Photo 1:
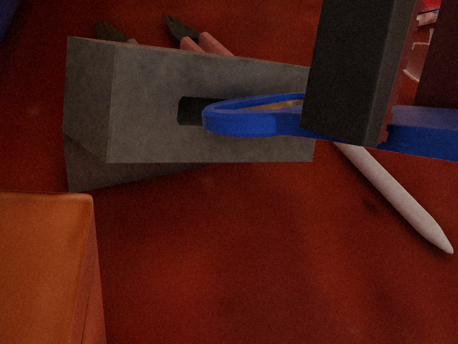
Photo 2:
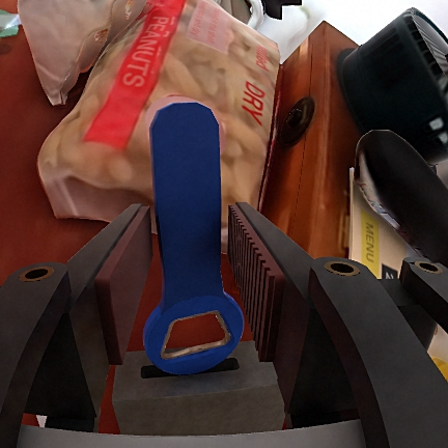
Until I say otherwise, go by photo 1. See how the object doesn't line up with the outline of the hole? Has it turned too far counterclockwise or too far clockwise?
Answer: counterclockwise
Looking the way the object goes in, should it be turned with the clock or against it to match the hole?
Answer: With it
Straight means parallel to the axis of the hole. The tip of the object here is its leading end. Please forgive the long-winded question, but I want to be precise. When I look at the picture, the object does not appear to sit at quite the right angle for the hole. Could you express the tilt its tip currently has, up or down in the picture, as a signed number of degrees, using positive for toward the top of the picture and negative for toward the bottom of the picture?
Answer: -6°
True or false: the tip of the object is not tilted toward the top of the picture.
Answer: True
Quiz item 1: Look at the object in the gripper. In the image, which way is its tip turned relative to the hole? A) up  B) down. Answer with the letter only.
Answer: B
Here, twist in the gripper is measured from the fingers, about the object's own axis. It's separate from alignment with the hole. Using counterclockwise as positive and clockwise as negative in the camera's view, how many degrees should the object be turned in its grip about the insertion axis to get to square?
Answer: -17°
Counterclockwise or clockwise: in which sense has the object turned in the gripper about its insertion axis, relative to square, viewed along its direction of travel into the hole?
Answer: Counterclockwise
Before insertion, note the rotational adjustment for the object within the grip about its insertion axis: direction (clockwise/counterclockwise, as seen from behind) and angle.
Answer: Clockwise, 17°
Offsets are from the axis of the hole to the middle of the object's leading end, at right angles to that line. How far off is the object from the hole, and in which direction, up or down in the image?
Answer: 1.6 mm up
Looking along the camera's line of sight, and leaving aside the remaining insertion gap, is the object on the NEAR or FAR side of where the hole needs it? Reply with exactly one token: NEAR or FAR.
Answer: NEAR
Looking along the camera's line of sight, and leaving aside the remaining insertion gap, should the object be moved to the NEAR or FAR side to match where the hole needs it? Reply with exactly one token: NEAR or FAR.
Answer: FAR
